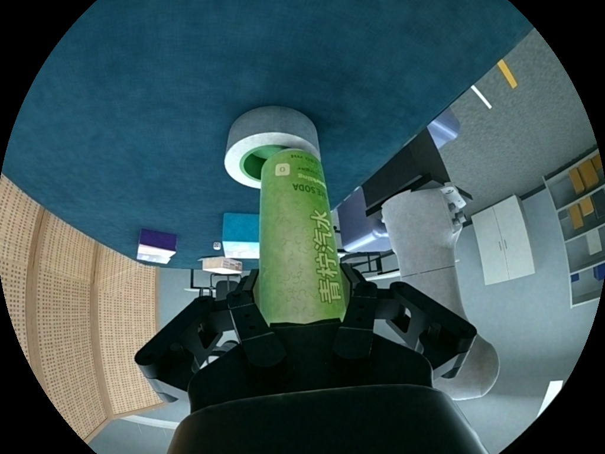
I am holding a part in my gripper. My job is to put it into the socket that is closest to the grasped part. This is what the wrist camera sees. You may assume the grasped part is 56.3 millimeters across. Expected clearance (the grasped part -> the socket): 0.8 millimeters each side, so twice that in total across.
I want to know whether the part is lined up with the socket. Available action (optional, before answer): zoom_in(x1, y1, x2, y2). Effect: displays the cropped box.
zoom_in(140, 120, 410, 390)
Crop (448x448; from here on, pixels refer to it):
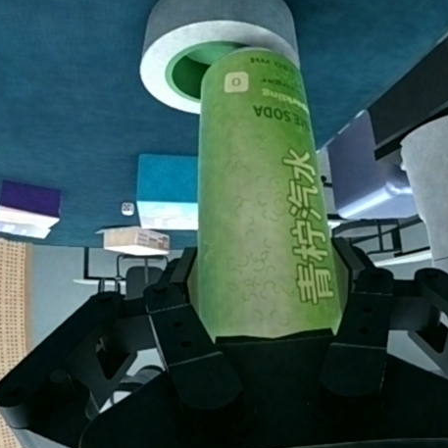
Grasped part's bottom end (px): (251, 78)
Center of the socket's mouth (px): (220, 76)
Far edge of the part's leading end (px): (251, 107)
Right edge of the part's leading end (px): (295, 78)
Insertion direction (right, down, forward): [-0.07, -0.95, 0.32]
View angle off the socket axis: 55 degrees
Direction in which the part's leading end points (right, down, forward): [-0.08, -0.88, 0.48]
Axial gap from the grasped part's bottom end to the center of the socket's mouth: 7.2 mm
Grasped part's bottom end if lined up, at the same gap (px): (220, 86)
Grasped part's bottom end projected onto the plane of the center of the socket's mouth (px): (251, 68)
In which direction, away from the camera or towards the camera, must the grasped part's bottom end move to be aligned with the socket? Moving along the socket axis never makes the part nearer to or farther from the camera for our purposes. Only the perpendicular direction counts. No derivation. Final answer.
Away
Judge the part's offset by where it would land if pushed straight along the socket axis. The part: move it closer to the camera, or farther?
Farther
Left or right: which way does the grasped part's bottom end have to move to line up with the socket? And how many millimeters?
Left, 18.3 mm
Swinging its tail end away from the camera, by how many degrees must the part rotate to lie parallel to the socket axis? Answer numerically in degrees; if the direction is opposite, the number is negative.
10
